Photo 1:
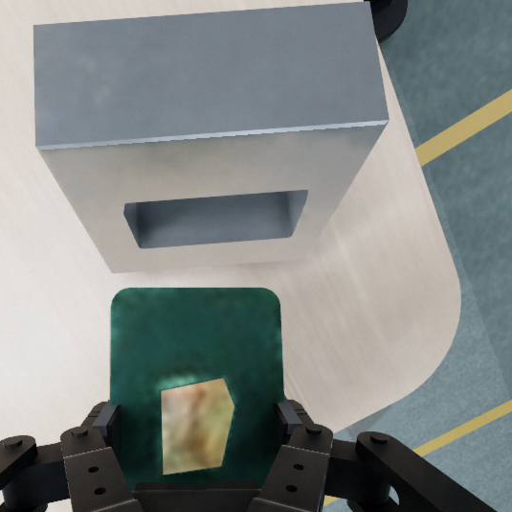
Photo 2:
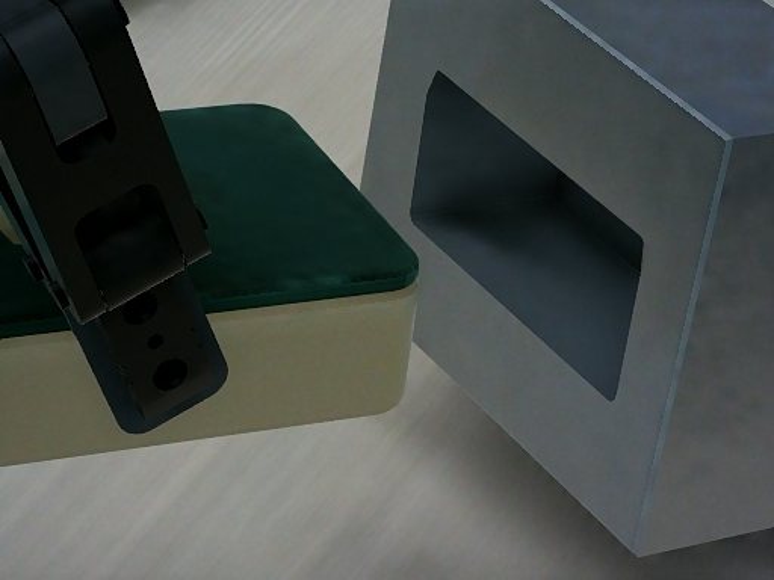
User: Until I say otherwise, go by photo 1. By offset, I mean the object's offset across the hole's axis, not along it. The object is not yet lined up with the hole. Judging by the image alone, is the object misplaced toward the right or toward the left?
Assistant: Toward the left

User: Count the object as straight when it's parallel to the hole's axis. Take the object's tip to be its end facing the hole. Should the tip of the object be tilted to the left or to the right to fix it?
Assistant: The tip should be tilted to the left.

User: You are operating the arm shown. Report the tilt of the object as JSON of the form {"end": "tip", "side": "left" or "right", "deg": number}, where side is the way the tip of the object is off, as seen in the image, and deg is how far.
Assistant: {"end": "tip", "side": "right", "deg": 4}

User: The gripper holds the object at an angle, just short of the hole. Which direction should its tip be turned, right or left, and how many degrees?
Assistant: Left, 4 degrees

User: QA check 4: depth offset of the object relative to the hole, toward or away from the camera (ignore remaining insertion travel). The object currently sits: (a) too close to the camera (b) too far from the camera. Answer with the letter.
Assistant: b

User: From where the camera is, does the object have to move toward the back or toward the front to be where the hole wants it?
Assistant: front

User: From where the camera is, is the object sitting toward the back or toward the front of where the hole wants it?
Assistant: back
